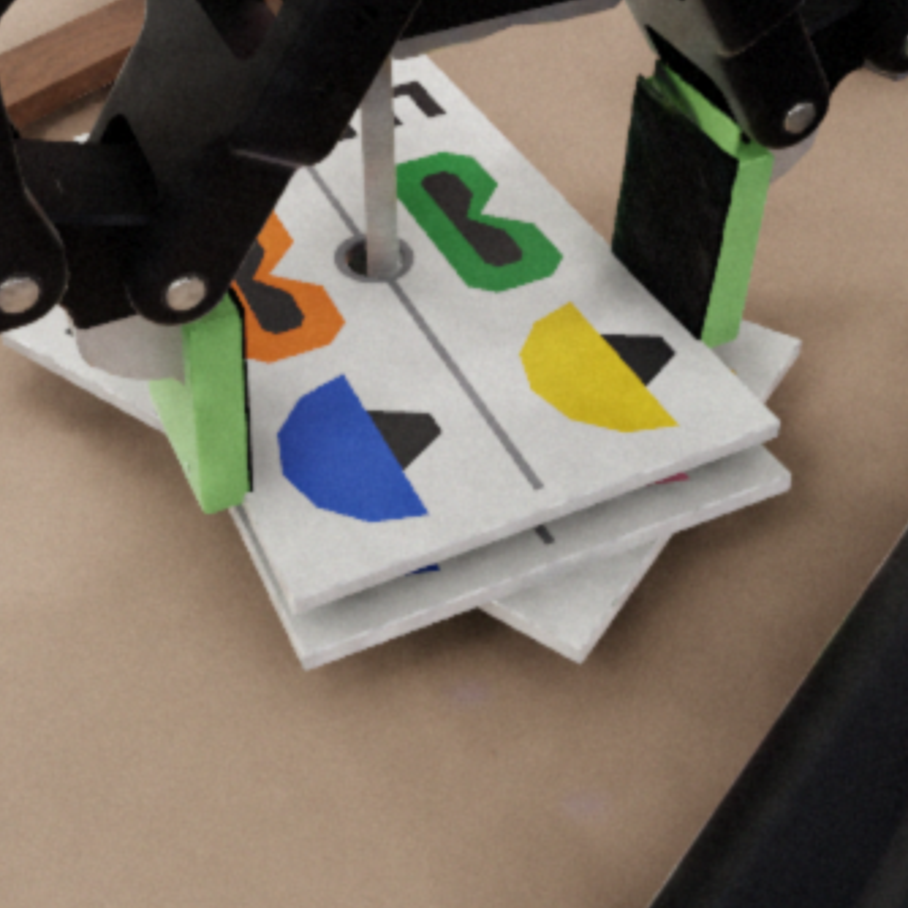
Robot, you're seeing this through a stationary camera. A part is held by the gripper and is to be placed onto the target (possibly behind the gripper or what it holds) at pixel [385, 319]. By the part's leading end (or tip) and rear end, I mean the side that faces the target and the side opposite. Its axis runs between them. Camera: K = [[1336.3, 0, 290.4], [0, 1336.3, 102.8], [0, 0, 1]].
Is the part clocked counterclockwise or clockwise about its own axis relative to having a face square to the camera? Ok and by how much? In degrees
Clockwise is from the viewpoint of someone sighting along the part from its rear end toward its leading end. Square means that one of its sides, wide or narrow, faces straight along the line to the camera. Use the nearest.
24° counterclockwise
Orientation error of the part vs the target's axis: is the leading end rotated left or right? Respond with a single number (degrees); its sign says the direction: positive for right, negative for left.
-2
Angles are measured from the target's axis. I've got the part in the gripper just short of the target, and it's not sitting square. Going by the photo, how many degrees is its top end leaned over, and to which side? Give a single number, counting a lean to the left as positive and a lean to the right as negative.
-2°
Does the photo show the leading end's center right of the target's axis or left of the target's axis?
Left
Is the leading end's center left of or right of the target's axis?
Left
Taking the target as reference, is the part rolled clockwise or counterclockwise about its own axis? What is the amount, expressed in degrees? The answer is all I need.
0°
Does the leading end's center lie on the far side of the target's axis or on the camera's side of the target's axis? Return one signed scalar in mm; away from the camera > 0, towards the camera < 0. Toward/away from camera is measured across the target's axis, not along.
3
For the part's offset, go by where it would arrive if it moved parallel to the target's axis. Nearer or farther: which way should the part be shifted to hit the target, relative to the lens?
Nearer
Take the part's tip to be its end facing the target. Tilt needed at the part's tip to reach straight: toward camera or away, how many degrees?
Toward, 4°
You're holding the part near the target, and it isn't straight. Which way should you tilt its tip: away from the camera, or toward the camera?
toward
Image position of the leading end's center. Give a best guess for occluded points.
[374, 272]
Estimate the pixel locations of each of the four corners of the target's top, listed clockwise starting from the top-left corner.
[89, 207], [434, 118], [797, 475], [301, 659]
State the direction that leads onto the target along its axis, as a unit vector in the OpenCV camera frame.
[0.07, 0.87, 0.48]
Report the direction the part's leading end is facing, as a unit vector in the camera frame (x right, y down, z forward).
[0.04, 0.84, 0.54]
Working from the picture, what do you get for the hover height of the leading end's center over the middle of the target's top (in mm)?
7
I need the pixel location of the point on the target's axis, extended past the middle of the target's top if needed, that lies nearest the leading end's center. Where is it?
[384, 284]
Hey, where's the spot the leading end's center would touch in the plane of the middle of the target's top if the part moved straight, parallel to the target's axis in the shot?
[375, 307]
